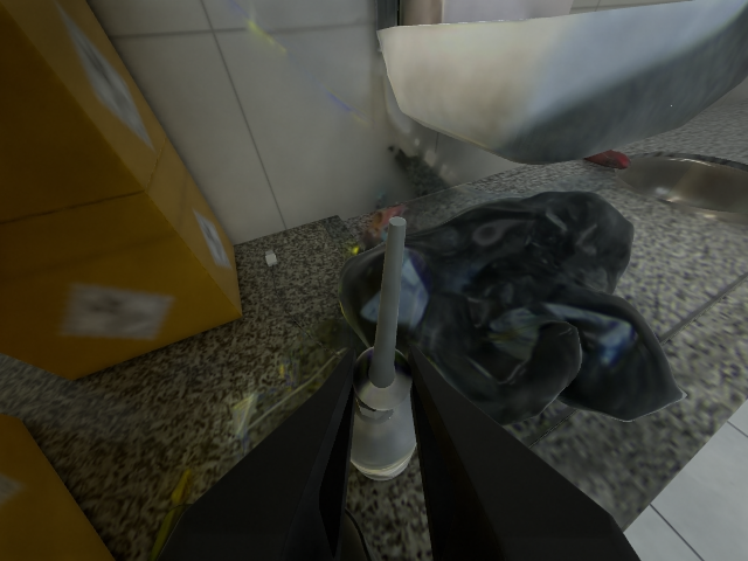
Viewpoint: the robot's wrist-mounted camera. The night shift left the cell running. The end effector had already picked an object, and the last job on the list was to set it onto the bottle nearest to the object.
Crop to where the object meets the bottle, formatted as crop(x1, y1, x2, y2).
crop(300, 250, 510, 460)
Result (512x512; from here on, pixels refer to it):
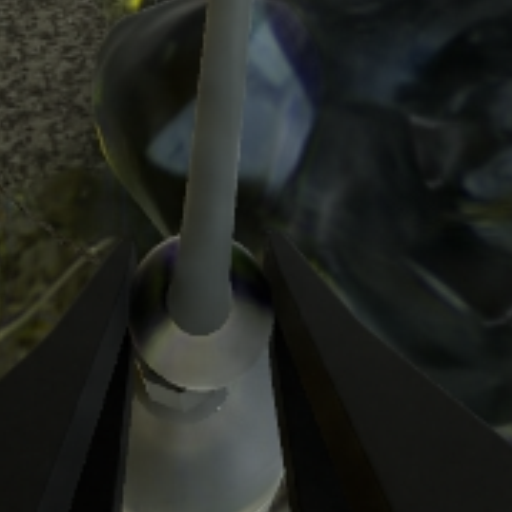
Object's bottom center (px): (201, 318)
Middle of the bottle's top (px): (178, 341)
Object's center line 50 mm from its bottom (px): (197, 268)
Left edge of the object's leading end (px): (137, 325)
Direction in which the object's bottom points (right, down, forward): [0.04, 0.49, 0.87]
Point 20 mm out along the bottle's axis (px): (173, 303)
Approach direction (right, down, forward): [0.05, 0.68, 0.73]
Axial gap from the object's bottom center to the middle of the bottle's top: 11.5 mm
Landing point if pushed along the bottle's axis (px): (202, 339)
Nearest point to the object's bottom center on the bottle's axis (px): (175, 321)
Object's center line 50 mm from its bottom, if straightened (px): (193, 179)

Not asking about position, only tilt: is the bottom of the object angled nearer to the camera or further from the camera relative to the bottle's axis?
Further
